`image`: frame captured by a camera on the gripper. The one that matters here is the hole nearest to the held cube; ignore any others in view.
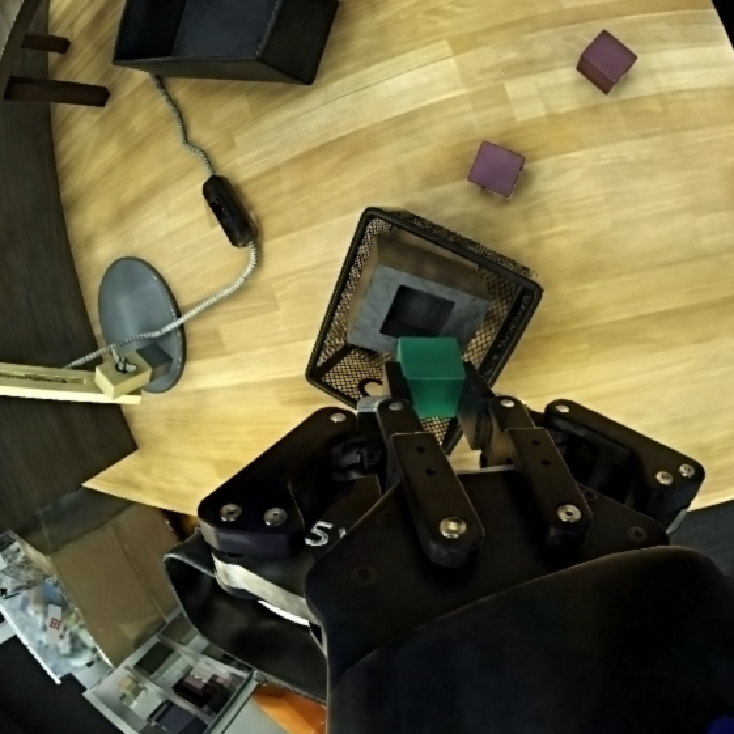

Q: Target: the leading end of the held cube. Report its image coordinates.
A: [424, 357]

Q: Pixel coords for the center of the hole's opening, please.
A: [417, 317]

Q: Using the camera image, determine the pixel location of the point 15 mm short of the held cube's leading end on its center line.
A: [428, 381]

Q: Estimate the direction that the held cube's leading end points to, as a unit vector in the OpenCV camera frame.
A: [-0.01, -0.61, 0.79]

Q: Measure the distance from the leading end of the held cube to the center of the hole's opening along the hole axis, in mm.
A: 11.0

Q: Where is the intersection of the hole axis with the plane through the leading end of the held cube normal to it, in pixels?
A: [419, 331]

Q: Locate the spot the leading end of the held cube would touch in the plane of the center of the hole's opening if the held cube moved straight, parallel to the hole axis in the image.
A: [421, 343]

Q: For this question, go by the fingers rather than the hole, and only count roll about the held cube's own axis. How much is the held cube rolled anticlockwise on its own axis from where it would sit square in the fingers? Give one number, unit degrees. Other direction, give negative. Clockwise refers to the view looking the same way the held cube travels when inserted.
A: 0

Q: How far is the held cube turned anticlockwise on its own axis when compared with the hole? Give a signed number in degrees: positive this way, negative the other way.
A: +17

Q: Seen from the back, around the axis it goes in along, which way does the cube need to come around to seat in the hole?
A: Clockwise

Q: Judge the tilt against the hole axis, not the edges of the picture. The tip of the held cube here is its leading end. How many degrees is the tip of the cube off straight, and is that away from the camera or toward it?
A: 6°, toward the camera

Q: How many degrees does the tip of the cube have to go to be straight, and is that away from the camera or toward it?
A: 6°, away from the camera

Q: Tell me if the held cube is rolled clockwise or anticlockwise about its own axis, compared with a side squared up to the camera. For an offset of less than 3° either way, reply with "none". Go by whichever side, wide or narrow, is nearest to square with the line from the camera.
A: clockwise

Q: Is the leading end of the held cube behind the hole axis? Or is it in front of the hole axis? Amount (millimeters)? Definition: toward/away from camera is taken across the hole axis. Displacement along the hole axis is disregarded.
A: 14.5 mm behind

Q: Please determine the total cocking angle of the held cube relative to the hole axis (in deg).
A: 6
